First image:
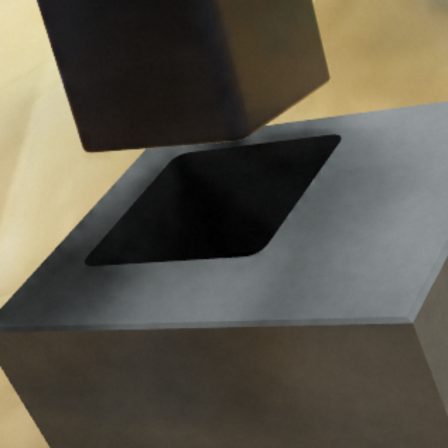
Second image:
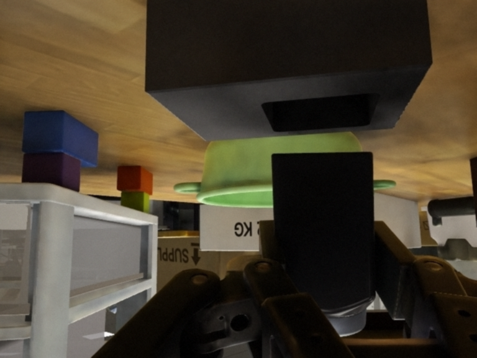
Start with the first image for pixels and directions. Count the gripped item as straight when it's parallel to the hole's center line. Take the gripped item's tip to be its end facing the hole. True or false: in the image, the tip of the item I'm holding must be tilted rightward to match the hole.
True
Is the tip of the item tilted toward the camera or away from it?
toward
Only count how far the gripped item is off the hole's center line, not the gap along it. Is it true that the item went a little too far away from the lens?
Yes
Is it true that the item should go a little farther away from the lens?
No
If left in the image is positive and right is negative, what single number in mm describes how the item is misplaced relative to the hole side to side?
-5.5 mm
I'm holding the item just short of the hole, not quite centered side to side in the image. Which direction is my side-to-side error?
Rightward.
